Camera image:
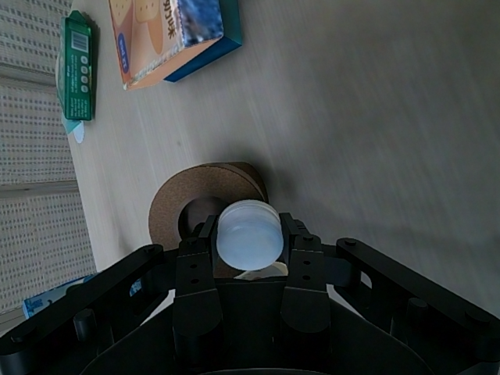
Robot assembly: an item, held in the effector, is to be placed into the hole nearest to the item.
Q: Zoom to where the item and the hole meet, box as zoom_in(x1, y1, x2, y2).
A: zoom_in(130, 110, 340, 320)
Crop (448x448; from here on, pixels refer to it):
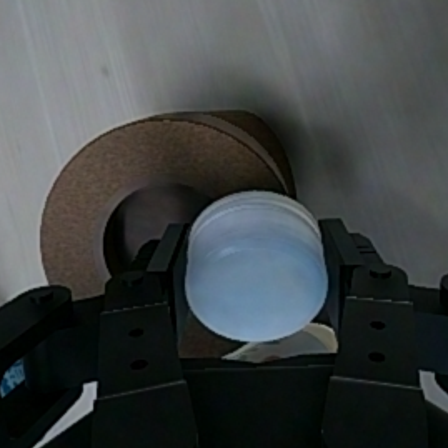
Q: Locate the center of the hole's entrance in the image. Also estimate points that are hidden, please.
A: [169, 248]
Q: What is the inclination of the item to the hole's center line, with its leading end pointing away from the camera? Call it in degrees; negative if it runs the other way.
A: -18.6
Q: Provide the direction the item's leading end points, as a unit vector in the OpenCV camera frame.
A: [-0.03, -0.48, 0.88]
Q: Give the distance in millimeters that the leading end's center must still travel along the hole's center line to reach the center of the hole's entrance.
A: 8 mm
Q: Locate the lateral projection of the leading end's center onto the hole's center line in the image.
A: [165, 256]
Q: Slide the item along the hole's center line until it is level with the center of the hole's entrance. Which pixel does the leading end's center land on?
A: [255, 238]
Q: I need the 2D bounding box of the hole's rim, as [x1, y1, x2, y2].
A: [103, 183, 235, 310]
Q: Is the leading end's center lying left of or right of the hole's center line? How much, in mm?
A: Right, 26 mm
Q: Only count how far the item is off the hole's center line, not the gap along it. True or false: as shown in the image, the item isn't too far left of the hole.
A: True
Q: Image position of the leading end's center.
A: [255, 247]
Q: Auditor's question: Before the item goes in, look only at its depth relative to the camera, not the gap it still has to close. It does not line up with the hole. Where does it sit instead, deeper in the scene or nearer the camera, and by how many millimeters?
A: Nearer the camera, 10 mm
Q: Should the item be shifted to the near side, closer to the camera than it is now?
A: No
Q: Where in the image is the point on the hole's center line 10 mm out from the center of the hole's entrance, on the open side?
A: [164, 258]
